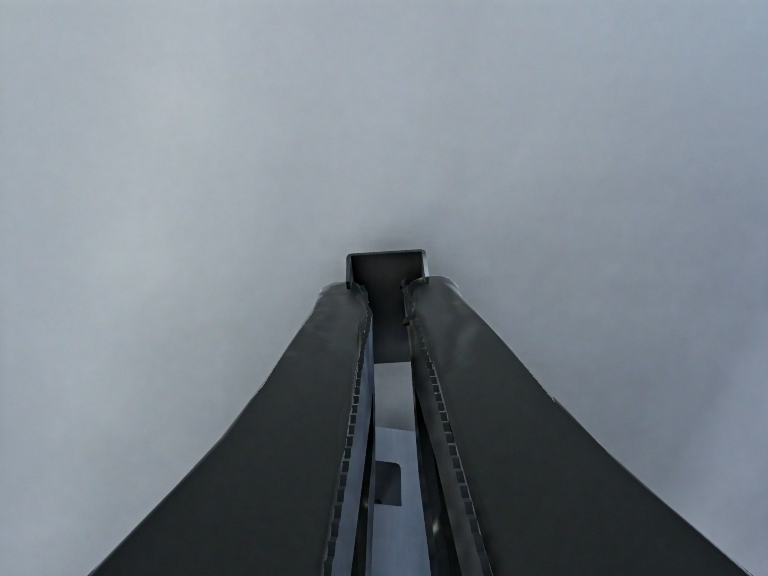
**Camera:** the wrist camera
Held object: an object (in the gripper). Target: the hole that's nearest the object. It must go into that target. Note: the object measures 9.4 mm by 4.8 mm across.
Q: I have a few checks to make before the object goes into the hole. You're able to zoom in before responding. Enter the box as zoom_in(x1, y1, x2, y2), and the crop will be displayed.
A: zoom_in(180, 146, 610, 576)
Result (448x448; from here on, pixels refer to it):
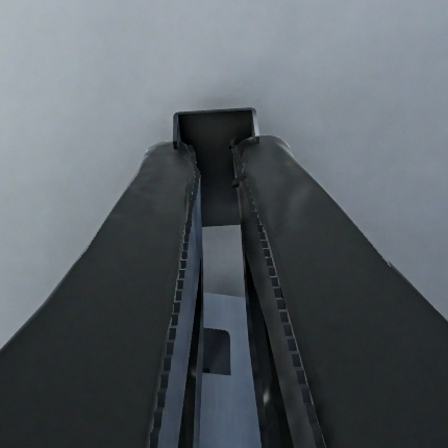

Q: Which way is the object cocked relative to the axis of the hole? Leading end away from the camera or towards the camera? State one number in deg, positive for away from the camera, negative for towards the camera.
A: 6

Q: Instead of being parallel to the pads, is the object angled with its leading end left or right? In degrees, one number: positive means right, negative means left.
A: 1

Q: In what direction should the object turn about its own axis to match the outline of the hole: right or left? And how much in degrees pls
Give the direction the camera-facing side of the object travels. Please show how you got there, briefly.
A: Across its leading end, its midline runs from [188, 239] to [257, 235]
Matched to the hole, that would run from [188, 238] to [257, 236]
So it's rolled about 2° right
So: 2° left

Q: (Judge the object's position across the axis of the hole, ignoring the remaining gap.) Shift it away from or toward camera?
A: Toward

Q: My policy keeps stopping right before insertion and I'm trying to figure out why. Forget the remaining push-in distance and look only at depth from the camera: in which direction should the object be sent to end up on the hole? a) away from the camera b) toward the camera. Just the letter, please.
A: b

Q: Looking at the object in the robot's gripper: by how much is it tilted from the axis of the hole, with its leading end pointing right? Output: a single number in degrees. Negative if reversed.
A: 15
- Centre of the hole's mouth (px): [191, 348]
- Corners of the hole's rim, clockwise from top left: [154, 321], [229, 330], [230, 375], [150, 366]
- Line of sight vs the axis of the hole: 29°
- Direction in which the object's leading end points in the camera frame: [0.05, 0.71, 0.70]
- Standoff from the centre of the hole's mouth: 14.1 mm
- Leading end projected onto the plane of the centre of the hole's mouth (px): [200, 291]
